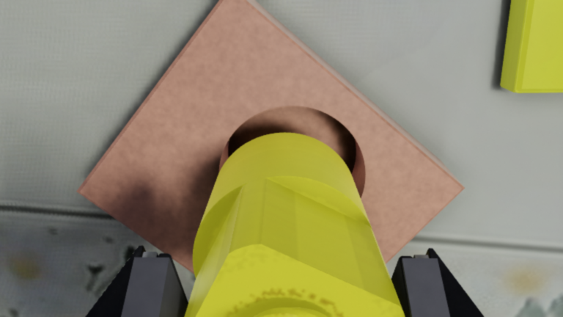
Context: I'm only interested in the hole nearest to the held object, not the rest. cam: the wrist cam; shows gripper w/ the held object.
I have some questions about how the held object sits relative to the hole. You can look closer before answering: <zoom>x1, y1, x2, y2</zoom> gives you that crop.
<zoom>130, 10, 420, 300</zoom>
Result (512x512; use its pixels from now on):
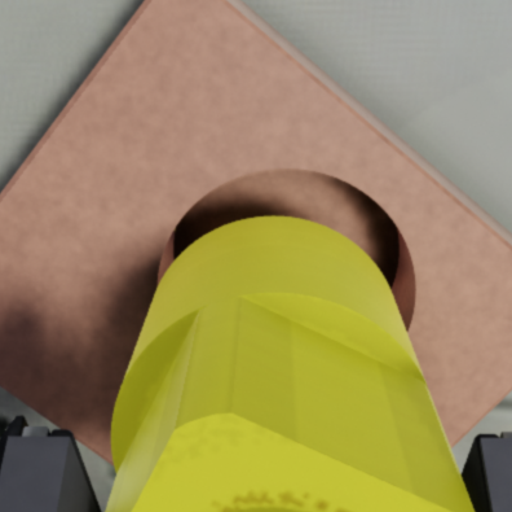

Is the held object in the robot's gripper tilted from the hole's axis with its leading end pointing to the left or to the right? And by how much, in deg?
1 degree left

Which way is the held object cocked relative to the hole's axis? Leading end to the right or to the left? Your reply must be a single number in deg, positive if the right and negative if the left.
-1

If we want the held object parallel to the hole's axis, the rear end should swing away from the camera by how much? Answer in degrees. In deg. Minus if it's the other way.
0

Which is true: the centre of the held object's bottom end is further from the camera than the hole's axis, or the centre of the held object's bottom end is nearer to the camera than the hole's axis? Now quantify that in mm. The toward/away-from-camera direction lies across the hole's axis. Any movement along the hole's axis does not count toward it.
6 mm further

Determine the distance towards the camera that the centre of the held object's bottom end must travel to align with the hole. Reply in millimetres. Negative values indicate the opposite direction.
6

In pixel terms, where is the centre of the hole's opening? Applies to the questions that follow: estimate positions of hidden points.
(286, 295)

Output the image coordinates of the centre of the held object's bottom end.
(273, 336)

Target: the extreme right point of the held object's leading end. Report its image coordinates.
(398, 337)

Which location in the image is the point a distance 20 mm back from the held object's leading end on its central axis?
(273, 392)

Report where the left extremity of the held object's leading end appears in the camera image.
(148, 334)

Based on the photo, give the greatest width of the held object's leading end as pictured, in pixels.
251

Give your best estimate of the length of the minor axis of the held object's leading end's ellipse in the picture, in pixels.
230

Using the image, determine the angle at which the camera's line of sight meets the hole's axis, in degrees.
21

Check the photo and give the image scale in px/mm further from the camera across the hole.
5.7

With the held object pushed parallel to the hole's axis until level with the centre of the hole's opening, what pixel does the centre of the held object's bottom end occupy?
(273, 329)
